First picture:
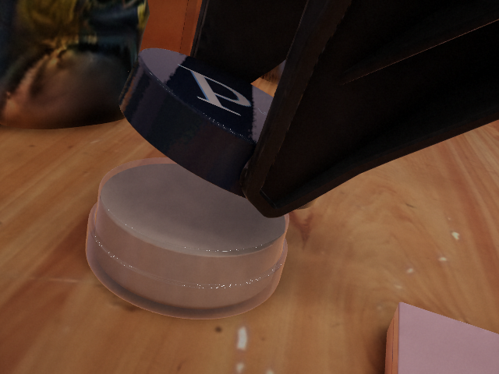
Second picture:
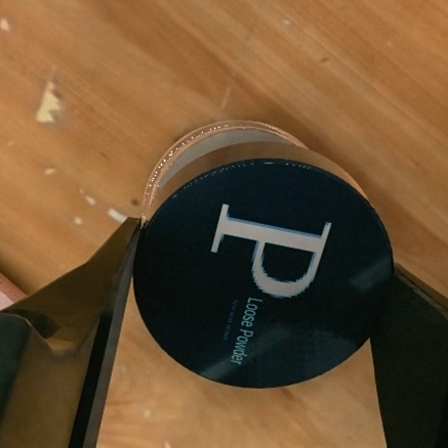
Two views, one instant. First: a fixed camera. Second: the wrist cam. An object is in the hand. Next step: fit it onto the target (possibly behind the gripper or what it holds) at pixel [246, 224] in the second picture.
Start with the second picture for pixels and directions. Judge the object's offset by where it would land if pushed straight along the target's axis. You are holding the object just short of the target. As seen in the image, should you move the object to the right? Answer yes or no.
No
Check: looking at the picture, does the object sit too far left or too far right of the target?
Too far right
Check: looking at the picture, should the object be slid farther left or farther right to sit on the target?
Farther left
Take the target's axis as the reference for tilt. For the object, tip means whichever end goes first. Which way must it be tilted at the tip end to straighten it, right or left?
left
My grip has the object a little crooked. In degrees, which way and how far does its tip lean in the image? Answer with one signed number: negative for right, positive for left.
-5°
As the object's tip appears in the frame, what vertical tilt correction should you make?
Tip tilted down
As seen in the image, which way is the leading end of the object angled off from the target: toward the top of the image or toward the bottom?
top
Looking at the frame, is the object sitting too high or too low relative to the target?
Too low
